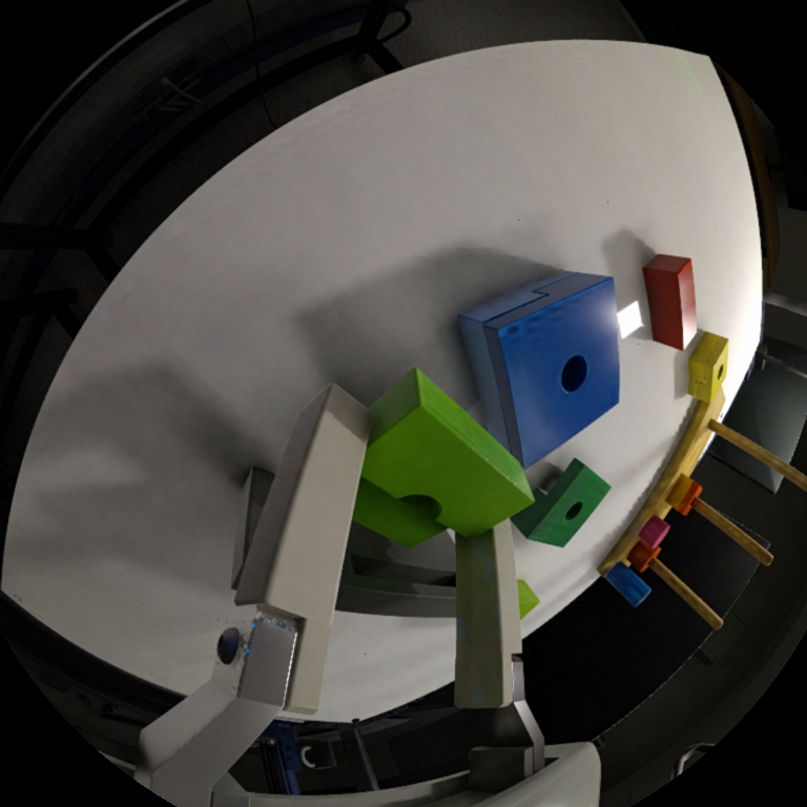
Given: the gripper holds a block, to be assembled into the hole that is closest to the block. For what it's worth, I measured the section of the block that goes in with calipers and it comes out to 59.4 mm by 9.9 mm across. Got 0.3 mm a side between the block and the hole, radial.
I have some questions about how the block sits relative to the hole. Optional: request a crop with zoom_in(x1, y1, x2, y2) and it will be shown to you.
zoom_in(110, 240, 510, 640)
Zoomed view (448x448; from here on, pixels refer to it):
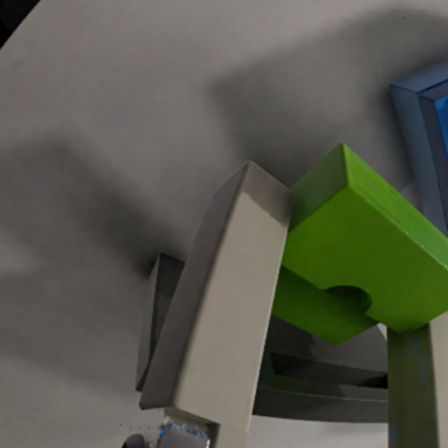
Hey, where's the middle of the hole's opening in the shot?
(340, 374)
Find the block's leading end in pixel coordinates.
(279, 307)
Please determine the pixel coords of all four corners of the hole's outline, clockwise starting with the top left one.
(268, 351), (388, 372), (398, 389), (274, 374)
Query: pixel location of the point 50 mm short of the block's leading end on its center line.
(387, 233)
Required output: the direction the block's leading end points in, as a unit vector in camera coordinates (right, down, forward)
[-0.70, 0.60, 0.38]
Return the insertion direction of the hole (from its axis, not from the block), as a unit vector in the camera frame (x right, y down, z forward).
[-0.54, 0.83, 0.16]
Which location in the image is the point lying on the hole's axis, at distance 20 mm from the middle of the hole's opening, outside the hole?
(371, 339)
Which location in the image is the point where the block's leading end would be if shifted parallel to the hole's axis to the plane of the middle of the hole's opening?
(265, 326)
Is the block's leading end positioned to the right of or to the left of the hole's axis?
left
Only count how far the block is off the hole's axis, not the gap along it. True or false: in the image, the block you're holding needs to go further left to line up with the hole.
False
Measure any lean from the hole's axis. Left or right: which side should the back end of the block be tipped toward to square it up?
Left
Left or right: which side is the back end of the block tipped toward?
Right
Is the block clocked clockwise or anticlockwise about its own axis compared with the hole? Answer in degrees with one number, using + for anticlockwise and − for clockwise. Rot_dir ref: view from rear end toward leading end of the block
-6
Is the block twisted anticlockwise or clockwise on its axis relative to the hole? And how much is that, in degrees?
clockwise, 6 deg
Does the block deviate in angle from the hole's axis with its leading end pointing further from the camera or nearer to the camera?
further
